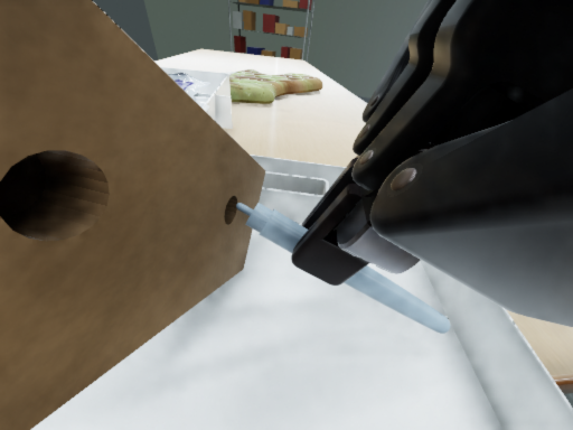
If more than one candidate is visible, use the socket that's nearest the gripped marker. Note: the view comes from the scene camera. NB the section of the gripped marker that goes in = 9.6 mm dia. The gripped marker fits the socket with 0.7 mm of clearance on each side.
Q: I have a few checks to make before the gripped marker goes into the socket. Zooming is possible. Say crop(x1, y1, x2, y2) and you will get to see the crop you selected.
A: crop(210, 160, 330, 280)
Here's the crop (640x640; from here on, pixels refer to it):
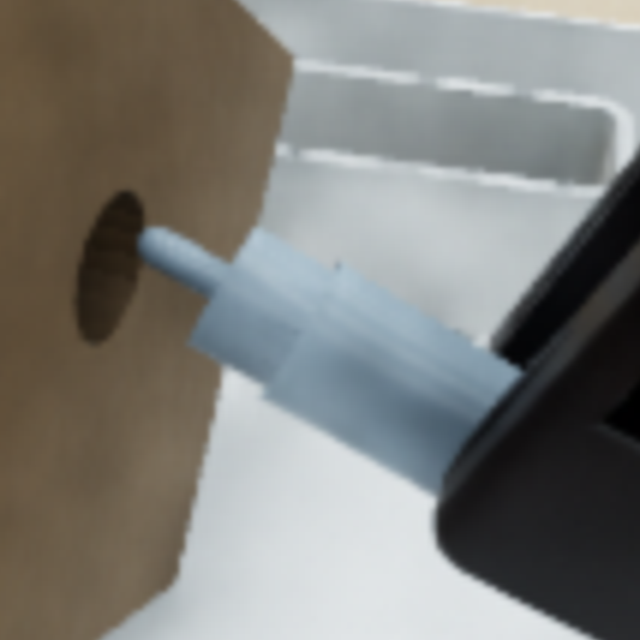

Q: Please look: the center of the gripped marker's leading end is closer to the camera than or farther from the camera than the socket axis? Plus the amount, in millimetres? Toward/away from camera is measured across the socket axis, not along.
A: 1 mm farther

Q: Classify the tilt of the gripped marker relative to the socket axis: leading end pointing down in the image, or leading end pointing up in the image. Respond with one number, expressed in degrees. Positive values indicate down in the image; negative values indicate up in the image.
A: -17

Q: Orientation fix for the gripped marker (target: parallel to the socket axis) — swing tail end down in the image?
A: No

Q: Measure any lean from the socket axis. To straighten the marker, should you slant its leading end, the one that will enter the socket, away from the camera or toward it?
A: away

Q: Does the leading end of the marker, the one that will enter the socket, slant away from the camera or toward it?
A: toward
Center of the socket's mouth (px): [112, 267]
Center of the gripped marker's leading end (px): [140, 236]
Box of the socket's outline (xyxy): [75, 190, 145, 345]
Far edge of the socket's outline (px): [140, 273]
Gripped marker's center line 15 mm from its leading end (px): [324, 345]
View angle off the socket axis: 68°
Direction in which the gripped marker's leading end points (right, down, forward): [-0.85, -0.51, -0.11]
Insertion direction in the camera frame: [-0.97, -0.23, 0.12]
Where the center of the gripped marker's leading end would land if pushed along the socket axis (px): [124, 232]
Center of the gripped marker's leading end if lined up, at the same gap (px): [127, 271]
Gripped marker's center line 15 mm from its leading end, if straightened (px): [346, 284]
